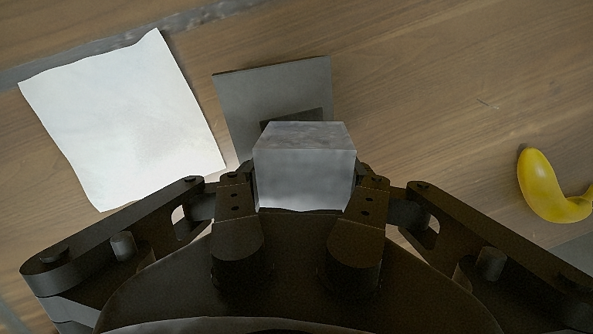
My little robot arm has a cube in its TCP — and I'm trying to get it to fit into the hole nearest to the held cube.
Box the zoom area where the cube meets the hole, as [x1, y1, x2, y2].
[250, 40, 410, 200]
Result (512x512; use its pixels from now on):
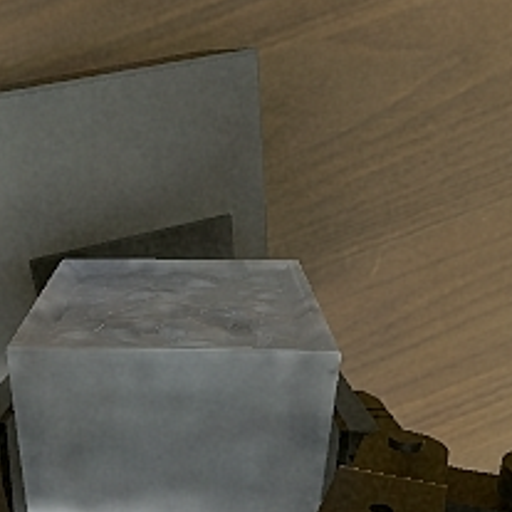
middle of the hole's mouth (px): (147, 329)
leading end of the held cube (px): (178, 361)
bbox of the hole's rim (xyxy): [28, 213, 244, 436]
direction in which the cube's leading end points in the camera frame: [0.07, -0.49, 0.87]
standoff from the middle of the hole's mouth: 0.025 m
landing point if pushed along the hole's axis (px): (147, 327)
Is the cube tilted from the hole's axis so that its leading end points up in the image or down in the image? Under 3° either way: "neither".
neither
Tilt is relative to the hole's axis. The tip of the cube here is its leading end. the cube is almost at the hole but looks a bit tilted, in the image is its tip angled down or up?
its tip is angled up.
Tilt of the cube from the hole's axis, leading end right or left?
right
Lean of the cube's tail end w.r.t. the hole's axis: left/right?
left
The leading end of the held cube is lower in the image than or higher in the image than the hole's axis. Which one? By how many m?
0.001 m higher
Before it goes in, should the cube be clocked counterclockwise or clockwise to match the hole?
counterclockwise
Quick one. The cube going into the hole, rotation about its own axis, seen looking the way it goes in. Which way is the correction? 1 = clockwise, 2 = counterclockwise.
2
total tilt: 22°
